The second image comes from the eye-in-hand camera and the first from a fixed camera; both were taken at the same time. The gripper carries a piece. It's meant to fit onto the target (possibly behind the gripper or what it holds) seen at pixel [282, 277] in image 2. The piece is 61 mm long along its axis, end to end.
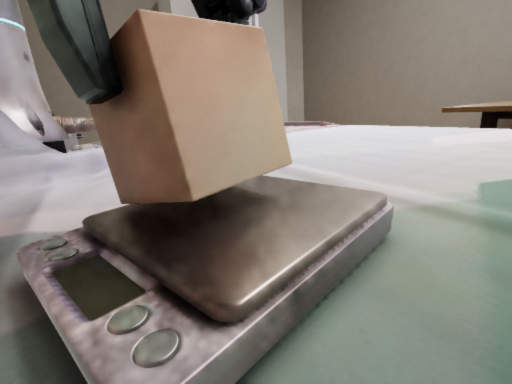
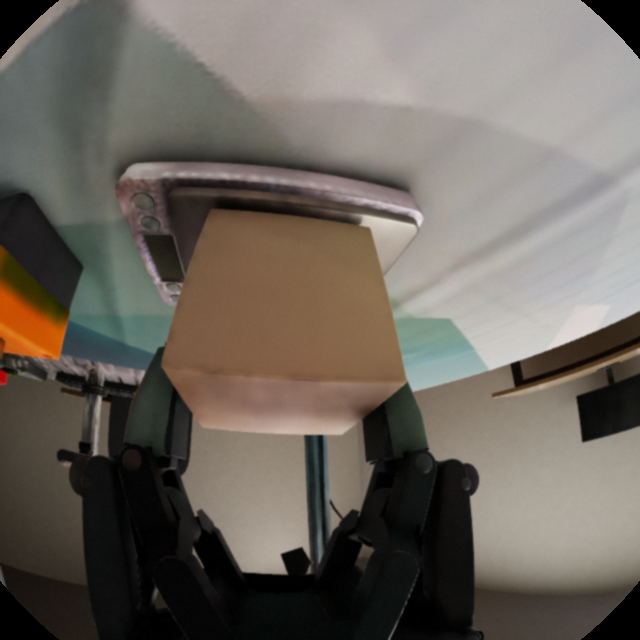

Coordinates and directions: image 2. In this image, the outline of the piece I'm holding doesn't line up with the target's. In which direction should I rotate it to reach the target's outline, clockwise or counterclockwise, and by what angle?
Clockwise, 2°.
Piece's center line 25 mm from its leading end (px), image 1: (193,131)
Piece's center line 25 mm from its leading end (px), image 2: (280,320)

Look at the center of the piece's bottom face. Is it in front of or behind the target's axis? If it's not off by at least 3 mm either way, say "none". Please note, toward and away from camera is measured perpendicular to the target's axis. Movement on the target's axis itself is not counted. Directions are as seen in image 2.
In front
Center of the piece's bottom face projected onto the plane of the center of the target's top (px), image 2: (283,256)

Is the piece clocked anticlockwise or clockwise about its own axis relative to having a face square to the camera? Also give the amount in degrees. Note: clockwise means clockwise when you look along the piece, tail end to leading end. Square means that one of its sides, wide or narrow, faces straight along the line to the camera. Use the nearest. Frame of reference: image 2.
4° clockwise
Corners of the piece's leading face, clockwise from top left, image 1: (120,204), (214,174), (293,163), (193,202)
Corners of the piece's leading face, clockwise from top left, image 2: (210,207), (371,226), (333,317), (219,308)
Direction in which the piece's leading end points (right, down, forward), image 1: [0.23, 0.96, 0.18]
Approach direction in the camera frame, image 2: [-0.04, -0.92, 0.40]

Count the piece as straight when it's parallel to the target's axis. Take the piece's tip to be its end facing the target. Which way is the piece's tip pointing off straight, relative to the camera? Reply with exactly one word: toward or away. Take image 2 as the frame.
away

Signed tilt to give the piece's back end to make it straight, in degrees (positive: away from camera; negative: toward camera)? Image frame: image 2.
+11°
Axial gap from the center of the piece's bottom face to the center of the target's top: 0.82 cm
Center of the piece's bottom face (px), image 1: (207,184)
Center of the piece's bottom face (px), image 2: (282,272)
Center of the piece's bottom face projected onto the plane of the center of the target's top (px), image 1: (208,200)
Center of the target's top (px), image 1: (236,205)
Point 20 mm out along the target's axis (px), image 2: (282,314)

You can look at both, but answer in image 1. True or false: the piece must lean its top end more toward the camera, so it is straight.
True

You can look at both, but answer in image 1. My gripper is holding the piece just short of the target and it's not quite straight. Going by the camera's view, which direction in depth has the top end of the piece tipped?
Away from the camera
